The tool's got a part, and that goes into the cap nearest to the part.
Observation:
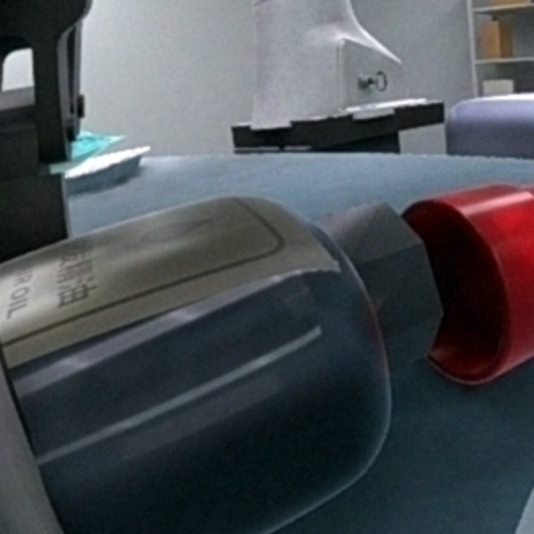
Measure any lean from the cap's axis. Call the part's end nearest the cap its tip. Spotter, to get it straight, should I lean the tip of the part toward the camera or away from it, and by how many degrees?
Away from the camera, 2°
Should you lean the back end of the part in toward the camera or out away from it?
toward
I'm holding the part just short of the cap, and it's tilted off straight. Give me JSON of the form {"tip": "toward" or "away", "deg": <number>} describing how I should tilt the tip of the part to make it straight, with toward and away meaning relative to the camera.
{"tip": "away", "deg": 2}
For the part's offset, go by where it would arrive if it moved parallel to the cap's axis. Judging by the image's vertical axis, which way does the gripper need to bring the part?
Down
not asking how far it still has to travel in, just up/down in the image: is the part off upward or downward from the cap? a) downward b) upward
b
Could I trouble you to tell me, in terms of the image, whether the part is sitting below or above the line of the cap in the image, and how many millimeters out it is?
Above, 5 mm
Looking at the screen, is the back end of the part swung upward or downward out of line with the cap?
downward
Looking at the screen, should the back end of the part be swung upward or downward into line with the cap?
upward
